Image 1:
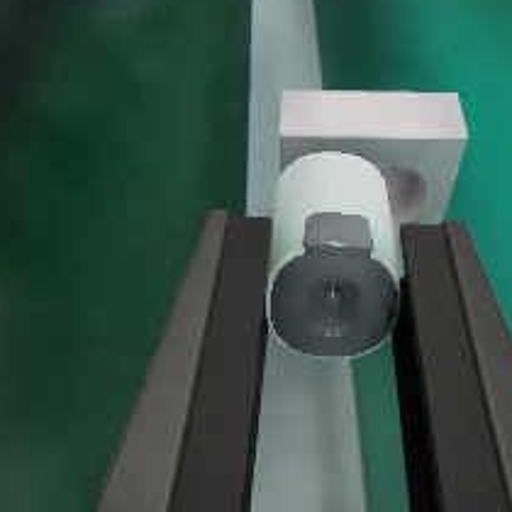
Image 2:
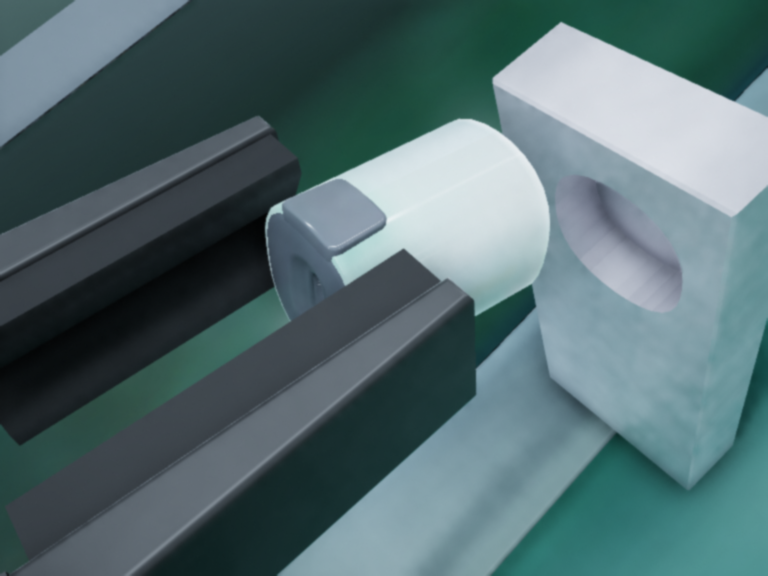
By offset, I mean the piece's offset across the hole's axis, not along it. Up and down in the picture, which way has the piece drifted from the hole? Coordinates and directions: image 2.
Up

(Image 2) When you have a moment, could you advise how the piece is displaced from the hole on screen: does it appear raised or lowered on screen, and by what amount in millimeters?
Raised, 19.4 mm

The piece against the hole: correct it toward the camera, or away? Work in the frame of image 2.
away

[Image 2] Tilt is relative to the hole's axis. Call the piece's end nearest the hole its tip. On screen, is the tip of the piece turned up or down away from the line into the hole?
down

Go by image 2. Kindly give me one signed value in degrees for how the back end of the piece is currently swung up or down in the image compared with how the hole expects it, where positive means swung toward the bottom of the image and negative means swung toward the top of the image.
-10°

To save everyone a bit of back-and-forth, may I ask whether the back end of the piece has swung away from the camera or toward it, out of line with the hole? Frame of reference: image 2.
Toward

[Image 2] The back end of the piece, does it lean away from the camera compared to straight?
No
